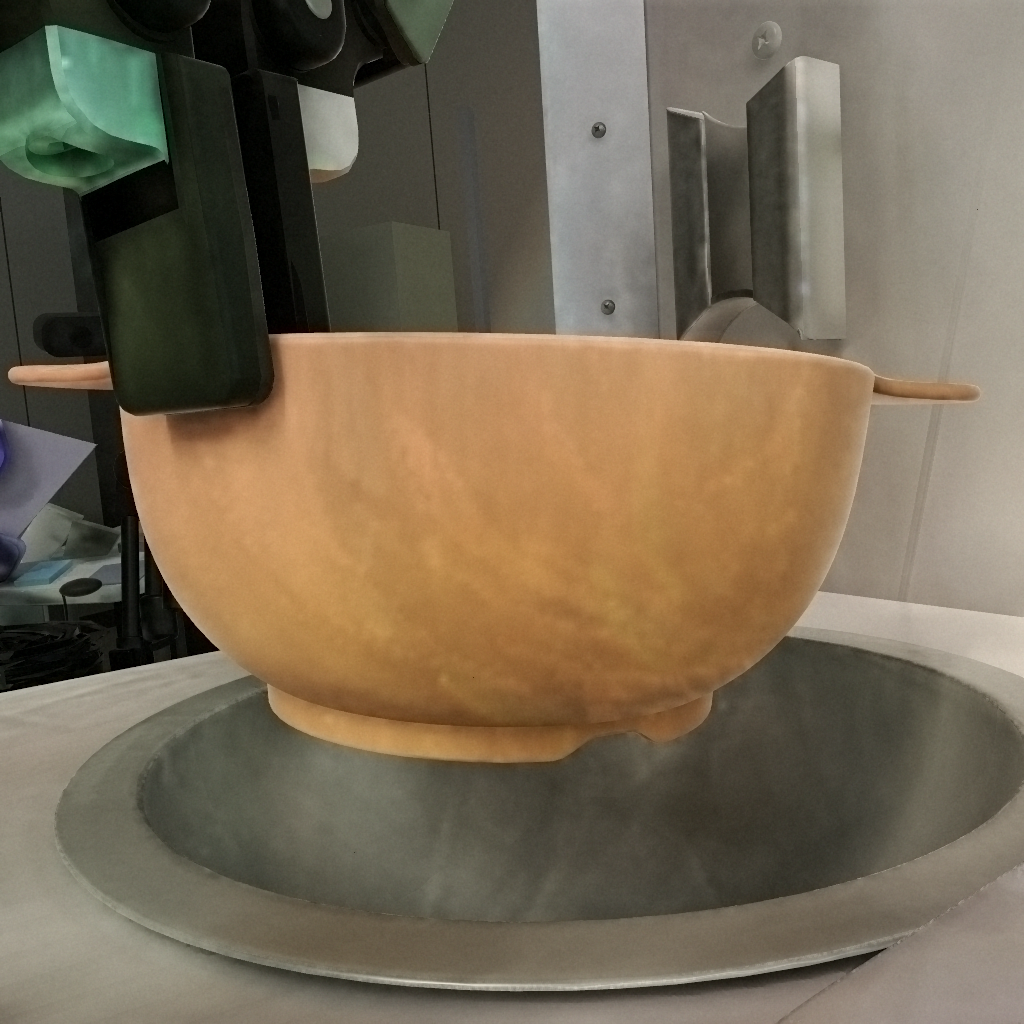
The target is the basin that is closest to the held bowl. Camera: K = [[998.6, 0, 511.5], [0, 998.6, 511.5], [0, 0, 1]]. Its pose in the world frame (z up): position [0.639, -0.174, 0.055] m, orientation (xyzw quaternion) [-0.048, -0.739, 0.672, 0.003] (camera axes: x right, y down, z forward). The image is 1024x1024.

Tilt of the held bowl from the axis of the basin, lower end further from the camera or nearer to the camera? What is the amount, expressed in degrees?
Nearer, 1°
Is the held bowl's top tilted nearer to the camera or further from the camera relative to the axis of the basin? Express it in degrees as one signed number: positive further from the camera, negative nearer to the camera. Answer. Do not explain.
1
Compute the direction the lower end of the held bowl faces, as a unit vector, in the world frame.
[0.08, 0.02, -1.00]
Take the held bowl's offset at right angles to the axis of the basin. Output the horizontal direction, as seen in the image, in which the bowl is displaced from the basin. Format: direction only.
left
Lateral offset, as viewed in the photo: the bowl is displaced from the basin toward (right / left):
Left
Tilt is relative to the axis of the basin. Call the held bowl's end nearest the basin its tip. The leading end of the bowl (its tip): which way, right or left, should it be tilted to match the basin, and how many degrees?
Right, 4°
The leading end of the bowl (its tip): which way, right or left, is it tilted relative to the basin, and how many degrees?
Left, 4°
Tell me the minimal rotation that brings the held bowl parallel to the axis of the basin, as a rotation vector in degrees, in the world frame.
[-1, 4, 0]
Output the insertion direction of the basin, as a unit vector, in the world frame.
[0.00, 0.00, -1.00]
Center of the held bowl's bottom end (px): (491, 695)
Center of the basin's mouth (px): (572, 719)
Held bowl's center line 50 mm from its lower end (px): (495, 406)
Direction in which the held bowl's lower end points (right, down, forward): [-0.02, 1.00, 0.07]
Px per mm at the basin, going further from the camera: 1.8
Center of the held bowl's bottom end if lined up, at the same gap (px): (571, 690)
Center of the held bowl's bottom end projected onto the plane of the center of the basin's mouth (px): (493, 724)
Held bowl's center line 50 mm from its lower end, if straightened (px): (473, 407)
